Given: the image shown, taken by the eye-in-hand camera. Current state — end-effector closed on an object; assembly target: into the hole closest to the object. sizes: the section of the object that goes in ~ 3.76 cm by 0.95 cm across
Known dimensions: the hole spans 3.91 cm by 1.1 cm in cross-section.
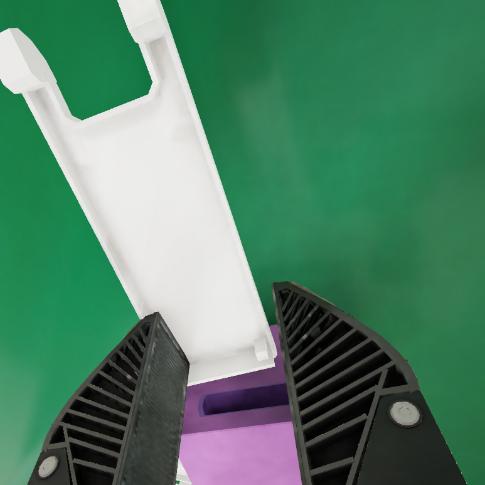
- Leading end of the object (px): [223, 368]
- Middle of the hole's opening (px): [248, 398]
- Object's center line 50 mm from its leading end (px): [168, 239]
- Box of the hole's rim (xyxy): [203, 382, 298, 415]
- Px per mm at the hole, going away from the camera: 1.8
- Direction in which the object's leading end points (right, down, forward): [0.33, 0.85, 0.42]
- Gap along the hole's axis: 26.8 mm
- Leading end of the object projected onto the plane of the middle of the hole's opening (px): [245, 424]
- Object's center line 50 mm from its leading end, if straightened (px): [172, 235]

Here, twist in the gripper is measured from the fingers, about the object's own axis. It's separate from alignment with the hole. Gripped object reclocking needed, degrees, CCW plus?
-3°

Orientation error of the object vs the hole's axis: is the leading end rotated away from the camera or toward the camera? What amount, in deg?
Away, 3°

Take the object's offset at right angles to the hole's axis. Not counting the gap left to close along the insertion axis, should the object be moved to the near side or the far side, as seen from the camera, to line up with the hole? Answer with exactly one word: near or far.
far

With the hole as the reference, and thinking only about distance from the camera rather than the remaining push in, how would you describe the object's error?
Closer to the camera than the target

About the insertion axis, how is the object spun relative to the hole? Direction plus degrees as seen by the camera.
CCW 5°

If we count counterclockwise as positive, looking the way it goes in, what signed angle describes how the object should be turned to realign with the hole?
-5°
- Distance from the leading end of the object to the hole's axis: 12.2 mm
